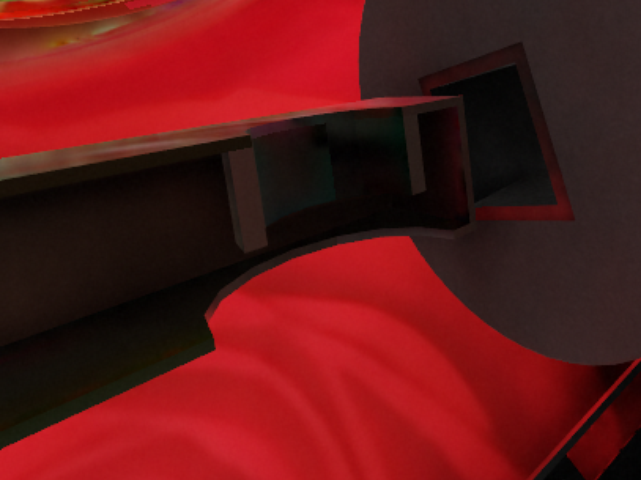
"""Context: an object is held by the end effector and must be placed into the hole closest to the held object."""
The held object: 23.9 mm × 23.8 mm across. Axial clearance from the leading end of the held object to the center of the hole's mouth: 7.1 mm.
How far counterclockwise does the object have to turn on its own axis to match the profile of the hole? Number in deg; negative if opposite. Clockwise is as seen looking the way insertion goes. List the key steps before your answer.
Across its leading end, its midline runs from [418, 96] to [433, 219]
Matched to the hole, that would run from [411, 97] to [440, 220]
So it's rolled about 10° clockwise
Final answer: 10
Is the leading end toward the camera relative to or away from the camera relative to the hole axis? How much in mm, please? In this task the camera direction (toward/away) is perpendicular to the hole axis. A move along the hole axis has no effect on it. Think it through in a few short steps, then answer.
Leading end at [425, 158], hole at [488, 142]
Gap along the axis ≈ 7.1 mm
Pushed straight in, it lands at [453, 147]
Its miss has a component of 33.9 px away from the camera
Scale that way ≈ 3.23 px/mm
Offset = 33.9 / 3.23 = 10.5 mm
Final answer: Away, 10.5 mm
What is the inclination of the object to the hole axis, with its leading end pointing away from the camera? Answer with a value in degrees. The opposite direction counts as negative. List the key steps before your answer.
If it were straight, the object would be seen about 57° from end-on
It's seen about 52° from end-on
Its tail end leans 57 - 52 = 5° toward the camera, so its leading end points away from the camera
Final answer: 5
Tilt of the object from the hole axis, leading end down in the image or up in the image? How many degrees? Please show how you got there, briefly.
Leading end at [425, 158]
50 mm back along its center line: [102, 252]
If it were straight, that would be at [108, 287]
The difference has a component of 34.1 px up in the image
At about 8.23 px/mm, that's 34.1 / 8.23 = 4.1 mm
Its tail end leans asin(4.1 / 50) = 5° that way, so its leading end points down in the image
Final answer: Down, 5 deg
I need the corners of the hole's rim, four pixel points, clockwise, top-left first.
[429, 89], [515, 62], [558, 205], [466, 207]
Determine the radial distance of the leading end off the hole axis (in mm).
10.6 mm
